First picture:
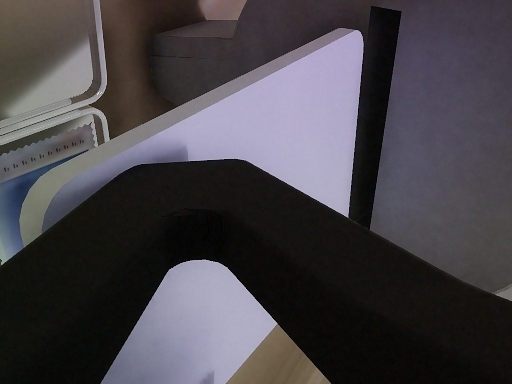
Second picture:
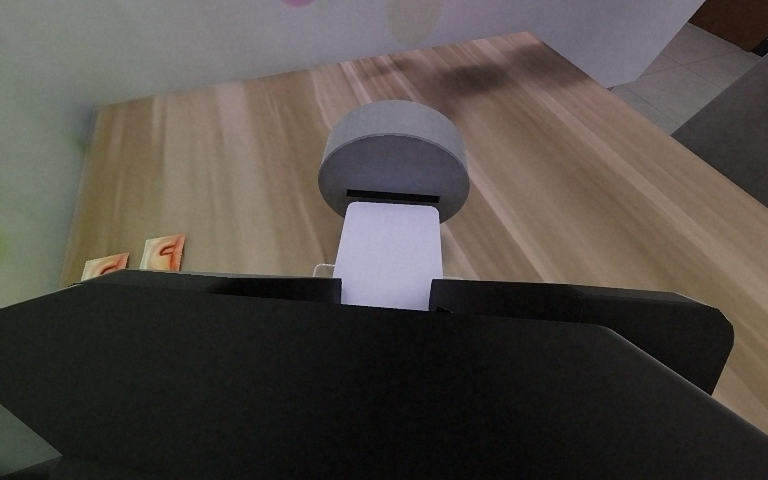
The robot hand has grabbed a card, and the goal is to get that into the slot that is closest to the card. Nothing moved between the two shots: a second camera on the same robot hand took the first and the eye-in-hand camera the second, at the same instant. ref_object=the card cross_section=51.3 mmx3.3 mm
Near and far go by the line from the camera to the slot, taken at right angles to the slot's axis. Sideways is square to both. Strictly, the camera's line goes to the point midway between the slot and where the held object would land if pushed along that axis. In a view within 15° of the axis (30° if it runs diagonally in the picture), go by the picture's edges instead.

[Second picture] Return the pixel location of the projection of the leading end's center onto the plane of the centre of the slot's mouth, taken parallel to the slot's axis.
[393, 198]
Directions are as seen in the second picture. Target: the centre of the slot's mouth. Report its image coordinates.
[392, 196]
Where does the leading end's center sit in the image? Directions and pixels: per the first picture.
[347, 145]
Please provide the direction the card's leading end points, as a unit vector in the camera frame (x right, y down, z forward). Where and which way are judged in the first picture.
[0.55, -0.43, 0.72]
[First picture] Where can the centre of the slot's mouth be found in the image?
[369, 136]
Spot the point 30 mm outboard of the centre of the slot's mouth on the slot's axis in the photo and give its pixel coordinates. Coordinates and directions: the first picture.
[286, 190]
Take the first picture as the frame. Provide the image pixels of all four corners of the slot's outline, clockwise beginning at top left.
[371, 5], [401, 11], [367, 243], [344, 232]
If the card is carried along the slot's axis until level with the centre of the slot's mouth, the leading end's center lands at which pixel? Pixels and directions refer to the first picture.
[359, 137]
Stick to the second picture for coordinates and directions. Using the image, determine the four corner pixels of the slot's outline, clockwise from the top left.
[345, 189], [440, 196], [438, 203], [346, 196]
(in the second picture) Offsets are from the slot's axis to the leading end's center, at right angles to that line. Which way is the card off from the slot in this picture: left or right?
right
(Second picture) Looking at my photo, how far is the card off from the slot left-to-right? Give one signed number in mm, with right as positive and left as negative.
+1 mm
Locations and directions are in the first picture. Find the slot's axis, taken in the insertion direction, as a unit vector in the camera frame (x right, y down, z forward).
[0.64, -0.39, 0.66]
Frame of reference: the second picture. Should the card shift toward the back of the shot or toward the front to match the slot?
Toward the front
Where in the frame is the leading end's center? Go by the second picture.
[393, 205]
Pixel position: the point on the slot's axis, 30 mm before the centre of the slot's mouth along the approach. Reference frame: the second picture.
[389, 241]
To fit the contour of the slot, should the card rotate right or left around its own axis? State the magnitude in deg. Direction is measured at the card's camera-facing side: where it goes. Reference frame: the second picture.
Right, 1.6°
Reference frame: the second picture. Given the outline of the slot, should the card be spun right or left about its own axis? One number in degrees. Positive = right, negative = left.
+1.6
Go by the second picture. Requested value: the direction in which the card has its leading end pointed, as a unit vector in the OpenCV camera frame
[0.08, -0.81, 0.58]
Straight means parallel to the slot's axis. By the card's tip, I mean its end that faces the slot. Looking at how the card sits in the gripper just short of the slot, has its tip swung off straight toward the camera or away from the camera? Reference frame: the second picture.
Its tip has swung 6.6° away from the camera.
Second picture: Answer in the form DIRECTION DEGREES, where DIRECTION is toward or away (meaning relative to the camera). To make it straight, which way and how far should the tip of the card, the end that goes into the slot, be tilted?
toward 6.6
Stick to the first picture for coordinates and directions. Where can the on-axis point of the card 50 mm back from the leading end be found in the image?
[205, 267]
